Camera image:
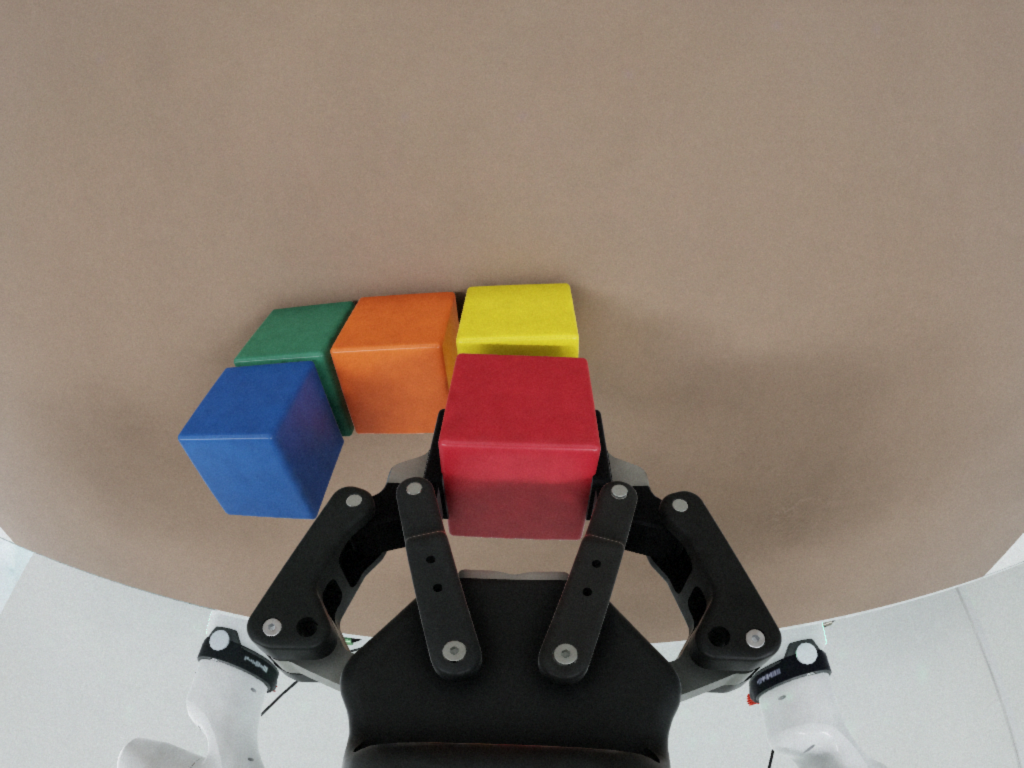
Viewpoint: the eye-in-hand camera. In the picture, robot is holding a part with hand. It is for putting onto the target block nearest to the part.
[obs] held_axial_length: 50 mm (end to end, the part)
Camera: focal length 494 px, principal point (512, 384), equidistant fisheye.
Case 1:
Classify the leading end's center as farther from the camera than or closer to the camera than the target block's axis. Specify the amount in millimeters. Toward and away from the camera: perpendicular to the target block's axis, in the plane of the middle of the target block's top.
0.3 mm closer

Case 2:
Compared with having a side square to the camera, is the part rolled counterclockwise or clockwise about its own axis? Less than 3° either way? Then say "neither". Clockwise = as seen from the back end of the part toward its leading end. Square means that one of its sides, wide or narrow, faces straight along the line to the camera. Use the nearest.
neither

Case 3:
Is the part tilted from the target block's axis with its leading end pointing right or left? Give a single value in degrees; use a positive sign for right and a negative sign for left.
1

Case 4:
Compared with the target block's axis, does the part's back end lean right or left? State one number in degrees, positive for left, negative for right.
1

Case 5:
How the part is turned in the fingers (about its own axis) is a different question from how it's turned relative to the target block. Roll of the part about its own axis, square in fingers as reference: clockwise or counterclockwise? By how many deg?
2° clockwise

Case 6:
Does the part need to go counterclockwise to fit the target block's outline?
Yes

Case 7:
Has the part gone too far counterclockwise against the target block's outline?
No

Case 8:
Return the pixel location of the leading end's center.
(520, 404)

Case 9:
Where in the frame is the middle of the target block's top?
(519, 387)

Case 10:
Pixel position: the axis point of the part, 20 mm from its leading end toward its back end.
(519, 437)

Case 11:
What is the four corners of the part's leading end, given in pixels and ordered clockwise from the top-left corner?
(456, 351), (587, 355), (574, 449), (462, 445)

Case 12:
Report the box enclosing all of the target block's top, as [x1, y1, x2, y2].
[455, 335, 579, 431]

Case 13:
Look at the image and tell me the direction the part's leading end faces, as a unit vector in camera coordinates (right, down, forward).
[0.03, -0.60, 0.80]

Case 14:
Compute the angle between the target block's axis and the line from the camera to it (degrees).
38

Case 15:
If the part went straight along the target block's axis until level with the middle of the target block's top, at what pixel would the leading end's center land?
(520, 386)
